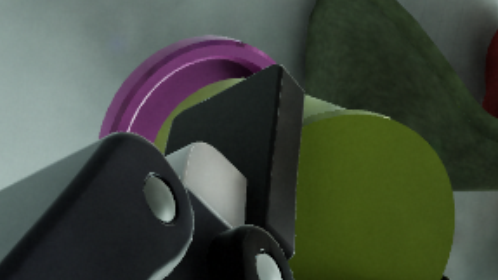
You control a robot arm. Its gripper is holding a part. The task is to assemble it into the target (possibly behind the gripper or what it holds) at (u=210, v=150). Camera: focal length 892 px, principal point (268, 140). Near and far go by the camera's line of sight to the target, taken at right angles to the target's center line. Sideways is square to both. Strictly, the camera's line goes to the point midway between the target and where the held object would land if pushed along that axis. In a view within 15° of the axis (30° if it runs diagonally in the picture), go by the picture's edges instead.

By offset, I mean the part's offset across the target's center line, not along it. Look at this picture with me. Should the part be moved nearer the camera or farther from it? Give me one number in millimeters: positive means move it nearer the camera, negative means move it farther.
-3.0 mm

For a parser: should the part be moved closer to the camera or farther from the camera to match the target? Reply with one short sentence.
It should be moved farther from the camera.

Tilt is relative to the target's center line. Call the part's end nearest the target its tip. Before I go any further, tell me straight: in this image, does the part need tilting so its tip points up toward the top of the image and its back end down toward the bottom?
No

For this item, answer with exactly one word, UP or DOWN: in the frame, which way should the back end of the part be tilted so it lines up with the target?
UP

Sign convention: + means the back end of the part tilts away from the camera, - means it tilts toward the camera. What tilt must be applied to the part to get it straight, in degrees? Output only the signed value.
+8

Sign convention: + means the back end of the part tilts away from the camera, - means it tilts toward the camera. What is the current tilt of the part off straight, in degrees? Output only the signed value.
-8
